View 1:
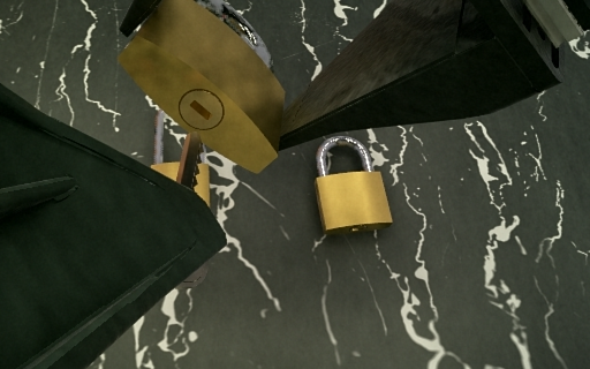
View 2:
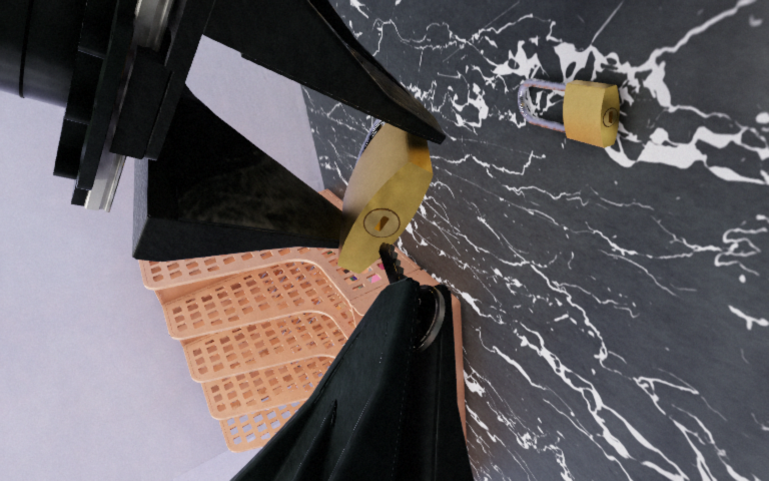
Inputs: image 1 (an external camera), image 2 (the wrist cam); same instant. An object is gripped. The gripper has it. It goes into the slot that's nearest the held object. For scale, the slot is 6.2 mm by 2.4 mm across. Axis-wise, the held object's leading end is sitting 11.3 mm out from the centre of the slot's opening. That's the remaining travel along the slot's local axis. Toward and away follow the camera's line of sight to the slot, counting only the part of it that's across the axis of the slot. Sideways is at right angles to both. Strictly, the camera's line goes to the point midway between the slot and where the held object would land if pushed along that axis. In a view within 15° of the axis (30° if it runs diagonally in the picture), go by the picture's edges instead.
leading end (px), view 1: (195, 133)
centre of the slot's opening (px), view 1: (201, 110)
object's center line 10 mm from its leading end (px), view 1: (189, 163)
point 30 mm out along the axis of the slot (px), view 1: (177, 176)
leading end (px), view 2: (383, 245)
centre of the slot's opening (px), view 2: (381, 223)
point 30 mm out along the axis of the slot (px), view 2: (383, 290)
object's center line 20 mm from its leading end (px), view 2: (399, 287)
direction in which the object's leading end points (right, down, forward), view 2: [-0.22, -0.56, 0.80]
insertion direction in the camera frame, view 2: [-0.02, -0.63, 0.77]
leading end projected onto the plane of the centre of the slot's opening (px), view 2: (382, 222)
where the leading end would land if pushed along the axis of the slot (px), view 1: (202, 111)

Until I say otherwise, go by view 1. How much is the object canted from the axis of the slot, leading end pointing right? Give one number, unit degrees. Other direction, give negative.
-5

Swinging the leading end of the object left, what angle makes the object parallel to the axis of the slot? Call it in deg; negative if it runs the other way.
-5

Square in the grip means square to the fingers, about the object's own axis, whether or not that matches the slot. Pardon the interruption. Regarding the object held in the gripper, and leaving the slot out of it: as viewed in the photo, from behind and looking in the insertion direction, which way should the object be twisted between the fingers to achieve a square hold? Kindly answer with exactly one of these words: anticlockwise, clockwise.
anticlockwise

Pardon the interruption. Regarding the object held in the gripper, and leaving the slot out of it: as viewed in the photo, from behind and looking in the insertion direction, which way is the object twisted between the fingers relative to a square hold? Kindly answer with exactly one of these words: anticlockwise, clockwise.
clockwise

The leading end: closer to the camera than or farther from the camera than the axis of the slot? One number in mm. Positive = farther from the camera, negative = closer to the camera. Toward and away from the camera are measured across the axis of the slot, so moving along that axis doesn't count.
0

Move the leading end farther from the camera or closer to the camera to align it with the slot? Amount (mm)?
0 mm

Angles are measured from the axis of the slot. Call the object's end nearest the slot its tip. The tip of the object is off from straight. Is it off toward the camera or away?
toward

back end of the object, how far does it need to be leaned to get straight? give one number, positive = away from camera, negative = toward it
-11°

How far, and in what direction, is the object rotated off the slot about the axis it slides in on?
10 degrees clockwise

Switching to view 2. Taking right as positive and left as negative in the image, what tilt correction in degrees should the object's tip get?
12°

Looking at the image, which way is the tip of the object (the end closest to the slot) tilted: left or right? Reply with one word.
left
